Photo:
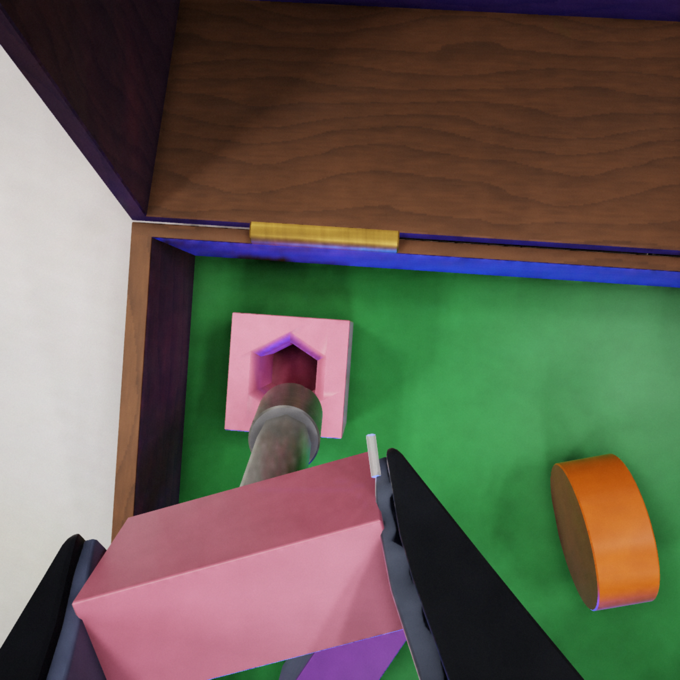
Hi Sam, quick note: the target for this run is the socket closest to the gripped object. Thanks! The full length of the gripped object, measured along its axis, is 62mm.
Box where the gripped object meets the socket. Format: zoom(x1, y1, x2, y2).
zoom(180, 300, 410, 530)
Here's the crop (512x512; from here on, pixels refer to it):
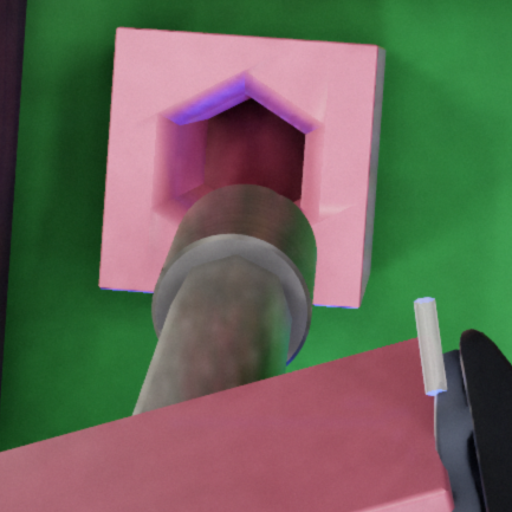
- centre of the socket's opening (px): (237, 168)
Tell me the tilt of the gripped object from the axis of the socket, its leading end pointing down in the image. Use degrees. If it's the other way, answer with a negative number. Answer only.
-11
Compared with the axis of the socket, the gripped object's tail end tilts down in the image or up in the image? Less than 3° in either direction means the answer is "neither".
down
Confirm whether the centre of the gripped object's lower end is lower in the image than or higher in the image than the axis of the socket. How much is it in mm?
lower, 4.8 mm
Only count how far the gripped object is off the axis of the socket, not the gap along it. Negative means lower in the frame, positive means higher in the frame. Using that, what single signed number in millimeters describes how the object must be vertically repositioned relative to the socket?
+4.8 mm
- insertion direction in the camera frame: [0.05, -0.01, 1.00]
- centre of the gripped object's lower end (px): (245, 252)
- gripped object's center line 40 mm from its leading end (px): (193, 472)
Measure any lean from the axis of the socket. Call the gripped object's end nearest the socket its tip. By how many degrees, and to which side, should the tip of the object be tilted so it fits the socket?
2° to the right
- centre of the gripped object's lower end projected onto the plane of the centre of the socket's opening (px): (281, 216)
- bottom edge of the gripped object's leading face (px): (246, 320)
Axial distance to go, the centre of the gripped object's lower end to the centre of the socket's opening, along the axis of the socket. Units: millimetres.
Unclear from nearly end-on: probably 21 to 38 mm. A look from the side would settle it.
